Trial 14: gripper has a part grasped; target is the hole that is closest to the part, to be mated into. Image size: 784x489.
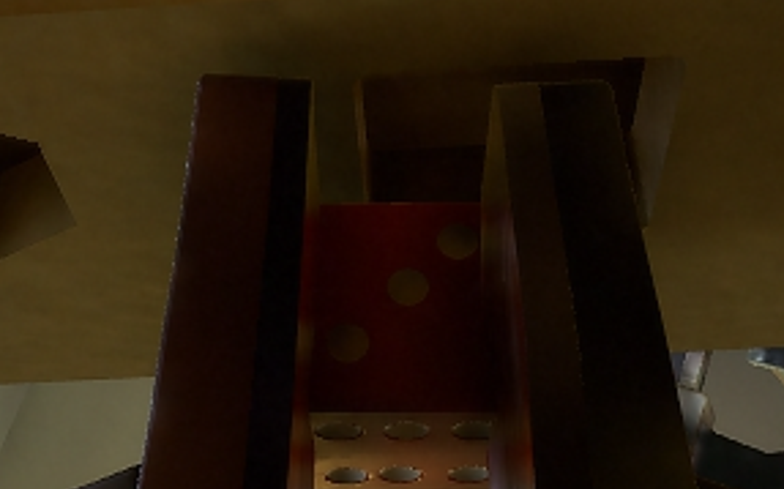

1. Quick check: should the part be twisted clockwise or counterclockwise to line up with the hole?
counterclockwise

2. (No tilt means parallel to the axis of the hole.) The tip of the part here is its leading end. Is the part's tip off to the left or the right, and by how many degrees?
The right, 2°

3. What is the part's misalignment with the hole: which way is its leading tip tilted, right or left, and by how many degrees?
Right, 2 degrees

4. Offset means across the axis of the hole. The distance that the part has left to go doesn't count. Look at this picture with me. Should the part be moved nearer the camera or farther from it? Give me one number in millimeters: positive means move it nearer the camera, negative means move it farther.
+5.2 mm

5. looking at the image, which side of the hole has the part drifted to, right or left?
left
